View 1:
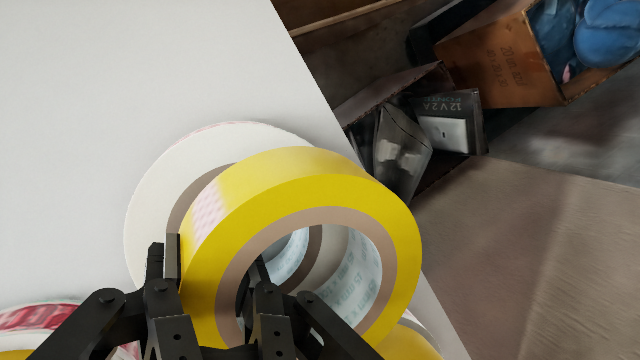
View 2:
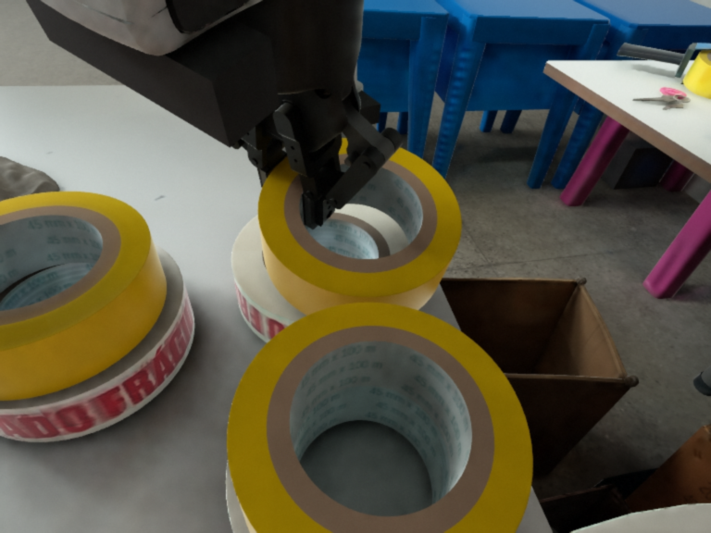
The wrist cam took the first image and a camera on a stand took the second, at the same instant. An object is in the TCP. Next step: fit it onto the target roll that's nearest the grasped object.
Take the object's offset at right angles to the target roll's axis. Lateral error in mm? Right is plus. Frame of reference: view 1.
20.2 mm

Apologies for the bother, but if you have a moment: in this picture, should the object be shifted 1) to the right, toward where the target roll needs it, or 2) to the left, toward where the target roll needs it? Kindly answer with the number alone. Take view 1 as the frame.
2

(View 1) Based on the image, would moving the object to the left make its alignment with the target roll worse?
No

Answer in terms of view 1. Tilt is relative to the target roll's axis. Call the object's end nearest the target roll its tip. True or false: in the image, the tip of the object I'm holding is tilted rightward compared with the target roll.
False

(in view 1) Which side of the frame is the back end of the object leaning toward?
Right

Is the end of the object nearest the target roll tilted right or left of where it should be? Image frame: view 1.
left

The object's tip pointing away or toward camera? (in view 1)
toward

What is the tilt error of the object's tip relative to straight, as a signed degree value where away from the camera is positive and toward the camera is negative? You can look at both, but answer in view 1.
-12.7°

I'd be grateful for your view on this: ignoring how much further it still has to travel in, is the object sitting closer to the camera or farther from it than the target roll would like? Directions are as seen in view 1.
farther

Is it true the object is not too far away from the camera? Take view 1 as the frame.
No
